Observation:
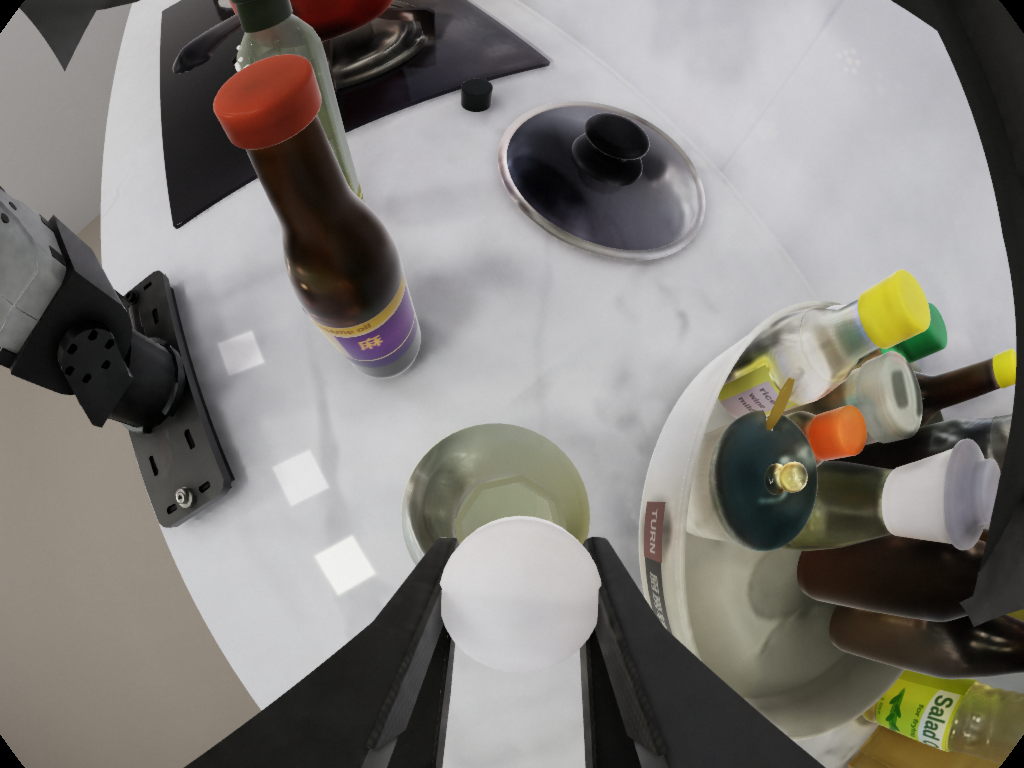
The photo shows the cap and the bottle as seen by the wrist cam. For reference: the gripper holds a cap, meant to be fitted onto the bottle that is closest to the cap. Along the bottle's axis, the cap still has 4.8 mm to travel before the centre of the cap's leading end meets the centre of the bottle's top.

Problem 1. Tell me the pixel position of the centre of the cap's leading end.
(520, 587)
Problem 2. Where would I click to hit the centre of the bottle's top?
(512, 532)
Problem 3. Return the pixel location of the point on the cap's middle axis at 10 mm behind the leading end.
(520, 599)
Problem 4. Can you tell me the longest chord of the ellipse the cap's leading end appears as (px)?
146 px
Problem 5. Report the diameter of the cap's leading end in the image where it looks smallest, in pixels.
137 px
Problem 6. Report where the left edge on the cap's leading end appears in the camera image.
(446, 585)
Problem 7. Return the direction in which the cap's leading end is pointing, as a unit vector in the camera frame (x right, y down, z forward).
[0.01, 0.24, 0.97]
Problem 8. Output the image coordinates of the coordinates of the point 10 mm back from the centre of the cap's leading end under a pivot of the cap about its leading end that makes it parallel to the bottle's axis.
(526, 598)
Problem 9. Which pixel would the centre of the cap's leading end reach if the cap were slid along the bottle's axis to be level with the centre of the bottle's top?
(517, 582)
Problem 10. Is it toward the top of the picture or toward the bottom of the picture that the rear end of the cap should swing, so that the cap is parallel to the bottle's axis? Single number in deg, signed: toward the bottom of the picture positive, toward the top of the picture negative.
-1
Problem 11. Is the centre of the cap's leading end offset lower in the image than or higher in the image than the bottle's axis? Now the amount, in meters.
Lower, 0.0117 m
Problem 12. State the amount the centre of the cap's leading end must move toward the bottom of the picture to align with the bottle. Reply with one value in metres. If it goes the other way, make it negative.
-0.0117
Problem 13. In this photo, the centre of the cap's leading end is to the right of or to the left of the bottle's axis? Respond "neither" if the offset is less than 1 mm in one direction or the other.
Right
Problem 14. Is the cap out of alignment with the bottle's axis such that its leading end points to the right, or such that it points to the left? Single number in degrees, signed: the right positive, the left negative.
6
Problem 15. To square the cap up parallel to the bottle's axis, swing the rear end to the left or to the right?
Right
